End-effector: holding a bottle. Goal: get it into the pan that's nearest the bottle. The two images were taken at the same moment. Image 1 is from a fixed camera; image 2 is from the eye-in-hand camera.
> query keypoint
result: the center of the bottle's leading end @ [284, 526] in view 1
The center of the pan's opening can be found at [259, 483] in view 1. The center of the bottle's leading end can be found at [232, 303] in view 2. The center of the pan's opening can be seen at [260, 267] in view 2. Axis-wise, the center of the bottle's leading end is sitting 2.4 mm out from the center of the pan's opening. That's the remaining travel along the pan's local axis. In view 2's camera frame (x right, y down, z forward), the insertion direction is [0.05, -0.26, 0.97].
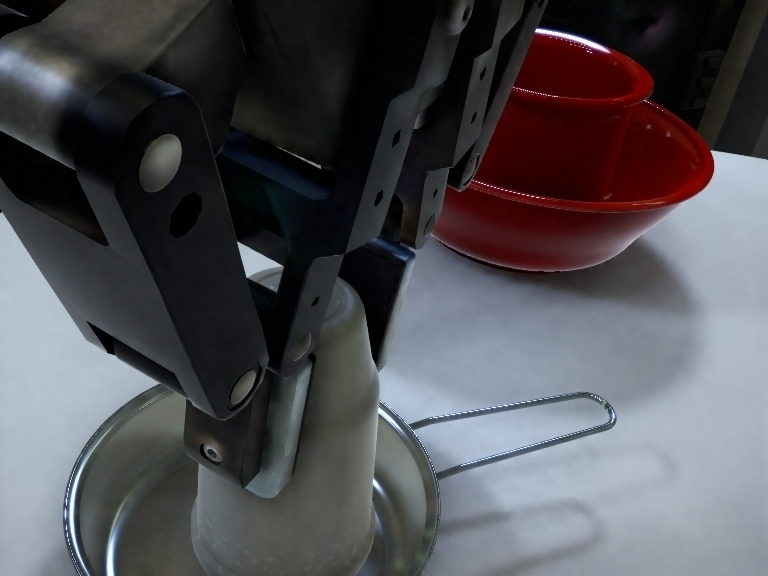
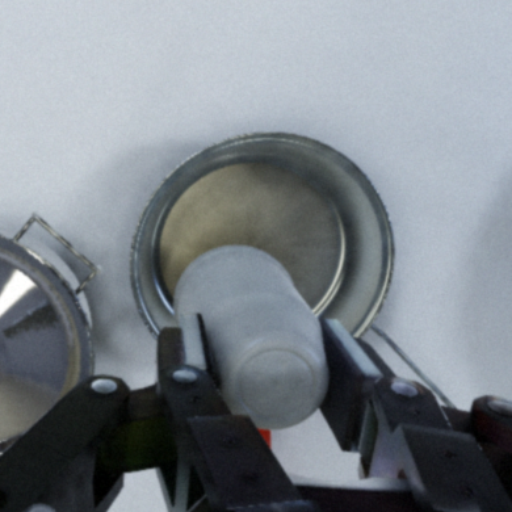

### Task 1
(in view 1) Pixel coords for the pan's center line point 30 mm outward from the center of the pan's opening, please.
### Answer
[263, 403]
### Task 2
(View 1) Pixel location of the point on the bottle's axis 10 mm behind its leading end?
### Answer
[285, 500]
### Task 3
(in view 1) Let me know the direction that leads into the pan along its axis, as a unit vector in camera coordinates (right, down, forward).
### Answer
[-0.12, 0.81, 0.57]
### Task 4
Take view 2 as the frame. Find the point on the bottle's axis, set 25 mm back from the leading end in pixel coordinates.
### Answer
[244, 324]
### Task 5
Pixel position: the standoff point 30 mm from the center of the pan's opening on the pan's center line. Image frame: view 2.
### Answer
[278, 289]
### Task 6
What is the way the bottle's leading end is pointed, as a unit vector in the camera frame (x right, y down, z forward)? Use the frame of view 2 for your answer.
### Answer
[0.06, -0.24, 0.97]
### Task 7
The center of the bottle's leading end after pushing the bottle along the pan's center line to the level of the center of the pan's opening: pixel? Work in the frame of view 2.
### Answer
[232, 301]
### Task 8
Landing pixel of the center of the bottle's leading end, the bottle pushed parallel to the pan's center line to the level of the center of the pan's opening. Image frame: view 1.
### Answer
[283, 532]
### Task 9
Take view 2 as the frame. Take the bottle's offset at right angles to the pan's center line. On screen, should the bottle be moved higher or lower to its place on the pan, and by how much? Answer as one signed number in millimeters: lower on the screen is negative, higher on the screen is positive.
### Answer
+14 mm
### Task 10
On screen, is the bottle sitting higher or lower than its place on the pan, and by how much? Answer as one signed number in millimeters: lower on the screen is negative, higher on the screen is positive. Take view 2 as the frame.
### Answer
-14 mm
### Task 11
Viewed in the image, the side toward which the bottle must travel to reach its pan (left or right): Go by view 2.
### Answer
Right
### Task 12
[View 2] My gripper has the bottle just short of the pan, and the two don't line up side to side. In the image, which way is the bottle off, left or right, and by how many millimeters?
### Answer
Left, 10 mm
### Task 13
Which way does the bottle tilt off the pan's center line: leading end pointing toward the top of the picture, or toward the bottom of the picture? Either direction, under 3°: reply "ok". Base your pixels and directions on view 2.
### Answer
ok
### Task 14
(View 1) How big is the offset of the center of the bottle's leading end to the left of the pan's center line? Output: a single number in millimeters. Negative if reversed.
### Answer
-7
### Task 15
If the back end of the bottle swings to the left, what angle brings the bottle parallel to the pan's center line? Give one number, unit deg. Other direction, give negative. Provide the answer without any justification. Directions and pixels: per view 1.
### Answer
-1
